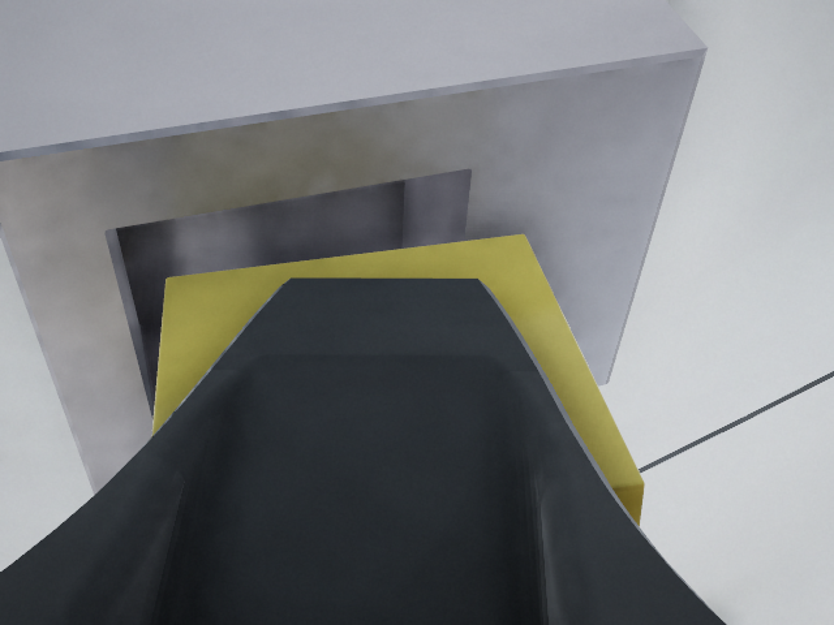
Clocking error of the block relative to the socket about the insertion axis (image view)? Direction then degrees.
CCW 2 deg
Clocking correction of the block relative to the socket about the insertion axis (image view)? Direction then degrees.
CW 2 deg
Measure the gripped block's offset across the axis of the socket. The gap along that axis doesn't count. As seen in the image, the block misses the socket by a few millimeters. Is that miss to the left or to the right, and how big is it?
To the right, 4 mm
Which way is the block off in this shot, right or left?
It's off to the right.
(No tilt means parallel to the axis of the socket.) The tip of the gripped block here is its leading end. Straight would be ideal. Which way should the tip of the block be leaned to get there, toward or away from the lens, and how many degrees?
Toward the lens, 14°
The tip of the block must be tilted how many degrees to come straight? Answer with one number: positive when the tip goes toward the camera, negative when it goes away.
+14°
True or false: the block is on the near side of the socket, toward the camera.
False
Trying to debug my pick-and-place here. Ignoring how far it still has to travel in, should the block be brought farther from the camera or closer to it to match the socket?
Closer
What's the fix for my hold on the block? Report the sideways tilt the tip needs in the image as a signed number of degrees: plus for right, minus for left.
-6°
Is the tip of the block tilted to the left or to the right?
The tip is tilted to the right.
